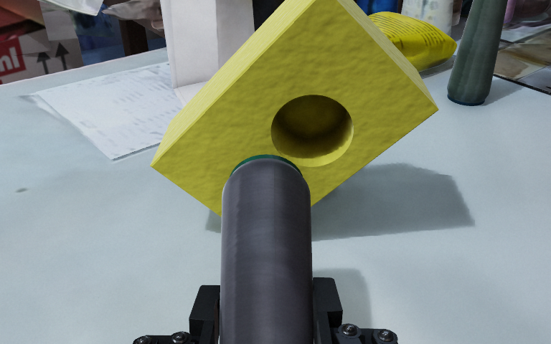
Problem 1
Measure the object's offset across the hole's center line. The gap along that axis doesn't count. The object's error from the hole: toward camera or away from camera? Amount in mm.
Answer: Away from camera, 7.8 mm.
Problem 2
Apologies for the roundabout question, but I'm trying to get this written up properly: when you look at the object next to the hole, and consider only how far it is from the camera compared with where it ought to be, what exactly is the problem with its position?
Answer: It's too far from the camera
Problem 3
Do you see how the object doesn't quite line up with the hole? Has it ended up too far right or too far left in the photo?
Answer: It's ended up too far left.
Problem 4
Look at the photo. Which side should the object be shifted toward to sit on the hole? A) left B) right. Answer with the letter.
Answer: B
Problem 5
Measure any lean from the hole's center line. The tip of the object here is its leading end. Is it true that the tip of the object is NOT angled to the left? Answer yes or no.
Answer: no
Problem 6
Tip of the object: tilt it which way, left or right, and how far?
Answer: 3.0° to the right
